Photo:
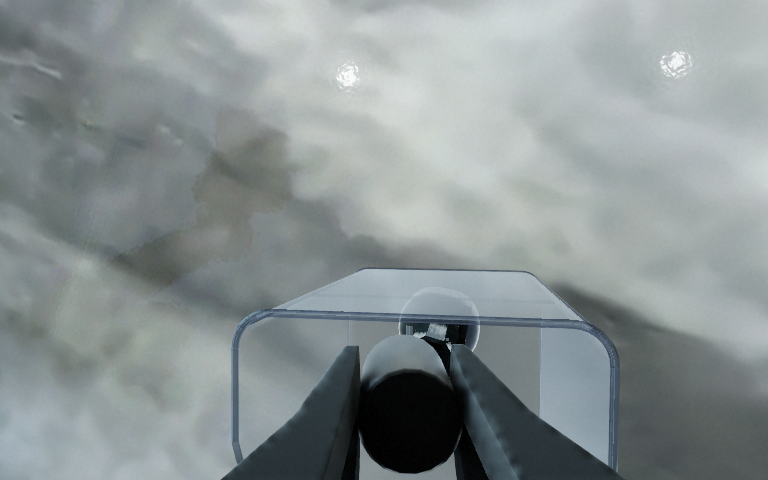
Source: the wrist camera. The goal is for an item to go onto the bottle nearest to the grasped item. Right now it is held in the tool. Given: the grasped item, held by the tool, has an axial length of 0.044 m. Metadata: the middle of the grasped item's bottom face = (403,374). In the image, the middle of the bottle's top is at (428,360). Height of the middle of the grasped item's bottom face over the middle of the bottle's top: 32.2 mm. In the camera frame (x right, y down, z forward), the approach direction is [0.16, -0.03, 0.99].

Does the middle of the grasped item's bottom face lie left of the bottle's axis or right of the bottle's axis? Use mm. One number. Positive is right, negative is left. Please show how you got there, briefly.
Leading end at (403,374), bottle at (428,360)
Gap along the axis ≈ 32.2 mm
Pushed straight on, it lands at (416,345)
Its miss has a component of 12.6 px left
Scale that way ≈ 3.18 px/mm
Offset = 12.6 / 3.18 = 4.0 mm
Answer: -4.0
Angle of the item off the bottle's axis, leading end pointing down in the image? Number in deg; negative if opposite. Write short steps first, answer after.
Leading end at (403,374)
30 mm back along its center line: (407,403)
If it were straight, that would be at (383,416)
The difference has a component of 14.1 px up in the image
At about 4.96 px/mm, that's 14.1 / 4.96 = 2.8 mm
Its back end leans asin(2.8 / 30) = 5° that way, so its leading end points down in the image
Answer: 5
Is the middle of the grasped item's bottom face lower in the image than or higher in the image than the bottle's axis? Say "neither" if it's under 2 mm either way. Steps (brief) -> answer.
Leading end at (403,374), bottle at (428,360)
Gap along the axis ≈ 32.2 mm
Pushed straight on, it lands at (416,345)
Its miss has a component of 14.6 px up in the image
Scale that way ≈ 3.16 px/mm
Offset = 14.6 / 3.16 = 4.6 mm
Answer: higher
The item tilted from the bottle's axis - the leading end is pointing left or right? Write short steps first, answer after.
Leading end at (403,374)
30 mm back along its center line: (407,403)
If it were straight, that would be at (383,416)
The difference has a component of 23.0 px right
At about 4.97 px/mm, that's 23.0 / 4.97 = 4.6 mm
Its back end leans asin(4.6 / 30) = 9° that way, so its leading end points left
Answer: left
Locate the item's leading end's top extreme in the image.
(403,333)
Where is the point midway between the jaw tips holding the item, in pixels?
(404,367)
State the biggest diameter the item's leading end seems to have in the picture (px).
82
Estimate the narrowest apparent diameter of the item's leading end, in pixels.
80
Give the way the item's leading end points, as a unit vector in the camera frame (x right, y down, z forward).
[0.01, 0.06, 1.00]
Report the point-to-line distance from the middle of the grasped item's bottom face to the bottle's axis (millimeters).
6.1
